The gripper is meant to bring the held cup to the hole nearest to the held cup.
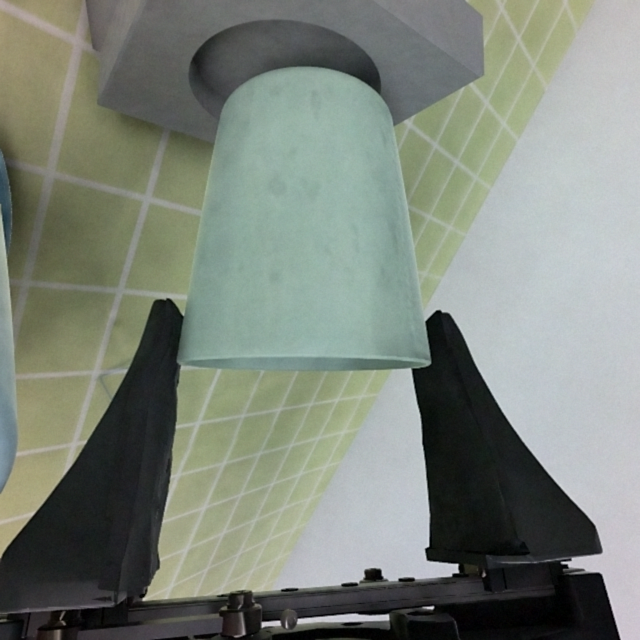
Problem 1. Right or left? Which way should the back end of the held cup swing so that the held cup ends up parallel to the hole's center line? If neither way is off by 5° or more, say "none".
none
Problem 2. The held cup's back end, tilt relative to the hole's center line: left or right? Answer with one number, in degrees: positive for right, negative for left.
0
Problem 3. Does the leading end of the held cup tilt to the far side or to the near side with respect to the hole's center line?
far side
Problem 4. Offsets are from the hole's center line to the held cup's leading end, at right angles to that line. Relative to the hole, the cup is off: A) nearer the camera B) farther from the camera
B
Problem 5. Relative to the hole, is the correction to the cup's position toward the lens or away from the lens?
Toward the lens
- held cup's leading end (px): [306, 122]
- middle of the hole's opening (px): [286, 93]
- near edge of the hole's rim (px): [284, 19]
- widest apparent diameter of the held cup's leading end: 162 px
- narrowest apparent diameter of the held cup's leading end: 101 px
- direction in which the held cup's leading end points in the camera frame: [0.00, -0.99, 0.16]
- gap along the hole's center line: 6.6 mm
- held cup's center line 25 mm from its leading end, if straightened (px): [305, 193]
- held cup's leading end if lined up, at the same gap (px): [286, 112]
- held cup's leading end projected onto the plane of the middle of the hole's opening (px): [306, 103]
